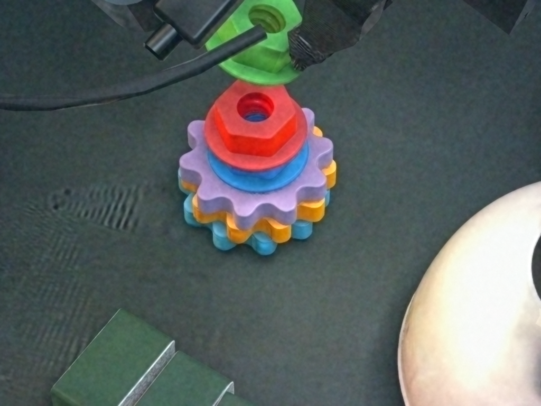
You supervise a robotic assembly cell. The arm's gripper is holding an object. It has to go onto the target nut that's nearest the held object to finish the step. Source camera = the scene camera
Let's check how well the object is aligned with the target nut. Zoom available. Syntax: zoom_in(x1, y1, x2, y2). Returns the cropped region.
zoom_in(180, 0, 370, 190)
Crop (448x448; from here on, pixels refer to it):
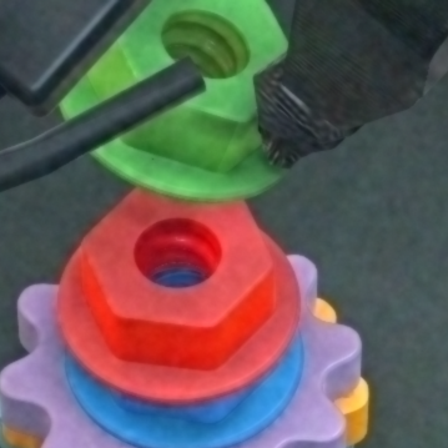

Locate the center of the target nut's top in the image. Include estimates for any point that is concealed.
[178, 251]

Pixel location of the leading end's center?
[176, 109]

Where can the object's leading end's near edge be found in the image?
[179, 205]

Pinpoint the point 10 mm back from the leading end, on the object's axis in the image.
[199, 58]

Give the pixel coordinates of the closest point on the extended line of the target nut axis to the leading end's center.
[178, 111]

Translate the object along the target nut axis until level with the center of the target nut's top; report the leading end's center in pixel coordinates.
[177, 249]

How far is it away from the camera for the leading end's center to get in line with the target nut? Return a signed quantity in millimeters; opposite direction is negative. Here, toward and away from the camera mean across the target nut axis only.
-0.4

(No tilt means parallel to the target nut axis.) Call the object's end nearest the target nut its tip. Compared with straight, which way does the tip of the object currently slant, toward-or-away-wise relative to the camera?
Toward the camera

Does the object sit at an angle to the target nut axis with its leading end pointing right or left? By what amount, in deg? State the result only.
17° left

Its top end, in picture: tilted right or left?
right

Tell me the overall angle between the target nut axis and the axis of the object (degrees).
17

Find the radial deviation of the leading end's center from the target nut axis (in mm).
0.4
